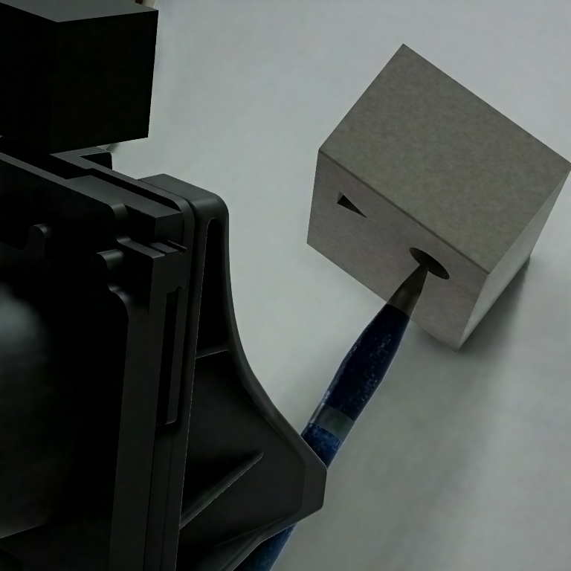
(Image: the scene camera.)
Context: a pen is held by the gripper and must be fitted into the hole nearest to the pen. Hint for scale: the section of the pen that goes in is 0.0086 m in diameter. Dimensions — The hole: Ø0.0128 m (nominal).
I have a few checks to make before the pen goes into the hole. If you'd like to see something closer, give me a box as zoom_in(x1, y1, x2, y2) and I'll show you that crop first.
zoom_in(330, 240, 500, 410)
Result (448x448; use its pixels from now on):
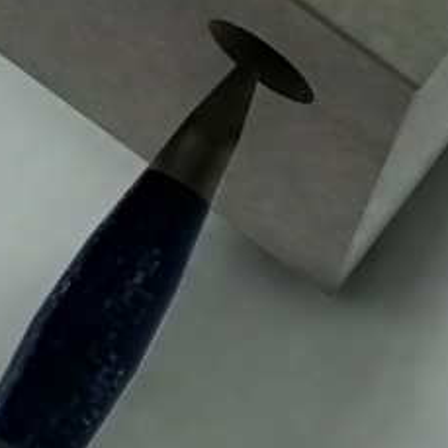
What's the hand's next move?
Swing the pen's rear end 7° left and 2° towards the camera, pivoting on its leading end. Move the pen 4.0 mm towards the camera. Then push it straight in.
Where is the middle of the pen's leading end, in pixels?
[249, 68]
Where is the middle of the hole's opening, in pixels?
[261, 61]
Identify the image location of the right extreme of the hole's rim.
[313, 101]
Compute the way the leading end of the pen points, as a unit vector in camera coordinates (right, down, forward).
[0.51, -0.84, 0.19]
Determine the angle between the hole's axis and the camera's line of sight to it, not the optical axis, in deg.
74°
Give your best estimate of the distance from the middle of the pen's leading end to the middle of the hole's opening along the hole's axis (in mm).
0.2 mm
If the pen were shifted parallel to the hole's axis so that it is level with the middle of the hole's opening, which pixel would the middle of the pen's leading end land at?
[250, 67]
